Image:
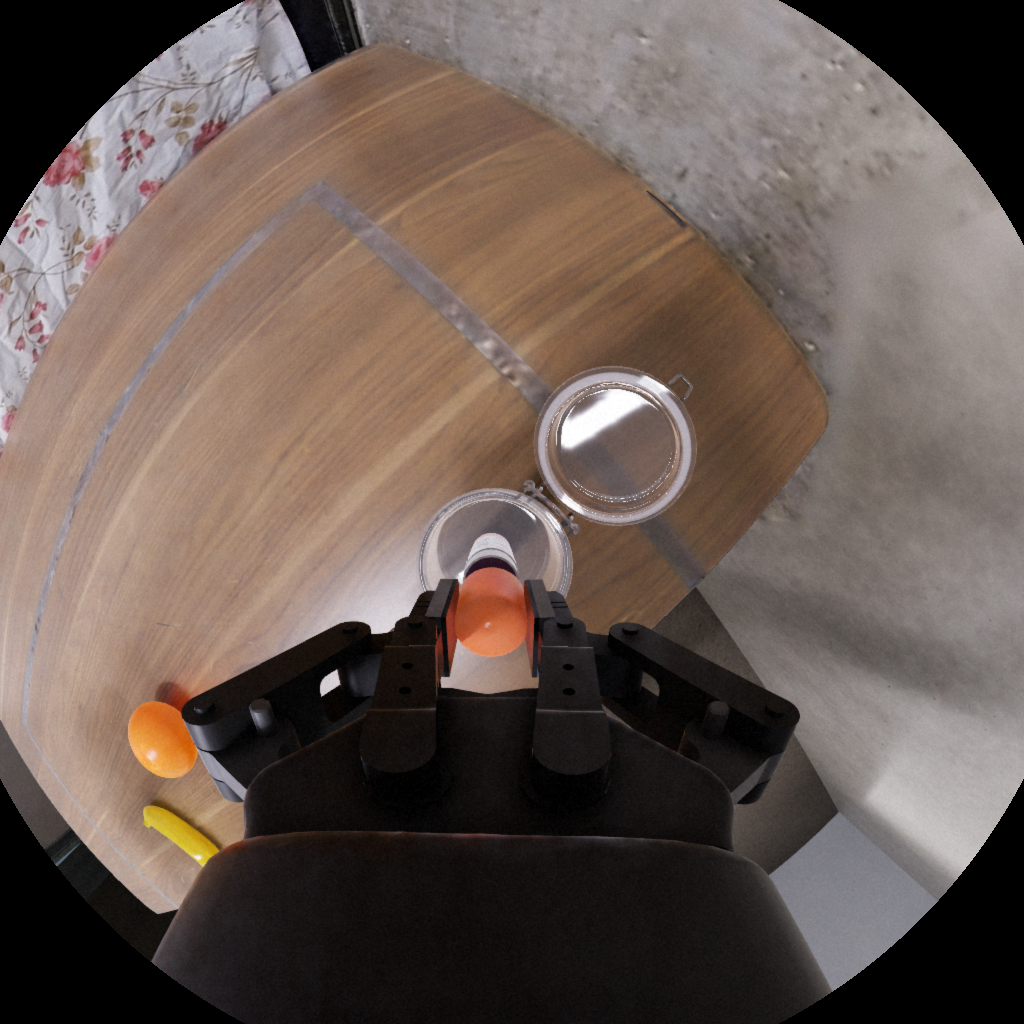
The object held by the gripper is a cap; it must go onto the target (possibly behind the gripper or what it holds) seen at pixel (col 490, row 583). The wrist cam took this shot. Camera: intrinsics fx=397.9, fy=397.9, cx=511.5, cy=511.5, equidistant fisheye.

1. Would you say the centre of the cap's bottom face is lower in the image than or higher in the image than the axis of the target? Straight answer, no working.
lower
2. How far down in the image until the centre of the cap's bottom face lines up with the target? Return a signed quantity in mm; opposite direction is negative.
-3.9
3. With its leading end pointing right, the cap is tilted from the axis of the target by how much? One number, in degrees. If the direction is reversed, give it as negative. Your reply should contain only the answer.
1
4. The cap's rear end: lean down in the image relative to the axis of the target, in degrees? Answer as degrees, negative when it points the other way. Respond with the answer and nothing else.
13
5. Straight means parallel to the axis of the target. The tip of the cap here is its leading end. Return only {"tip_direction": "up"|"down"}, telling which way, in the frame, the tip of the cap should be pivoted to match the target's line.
{"tip_direction": "down"}
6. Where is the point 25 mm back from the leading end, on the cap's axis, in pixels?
[491, 628]
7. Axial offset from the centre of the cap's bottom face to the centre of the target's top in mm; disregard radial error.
Hard to tell from nearly end-on: roughly 6 to 25 mm. A look from the side would help.
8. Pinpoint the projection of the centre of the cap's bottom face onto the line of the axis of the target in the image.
[490, 588]
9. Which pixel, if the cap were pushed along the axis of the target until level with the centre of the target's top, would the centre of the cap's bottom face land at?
[491, 592]
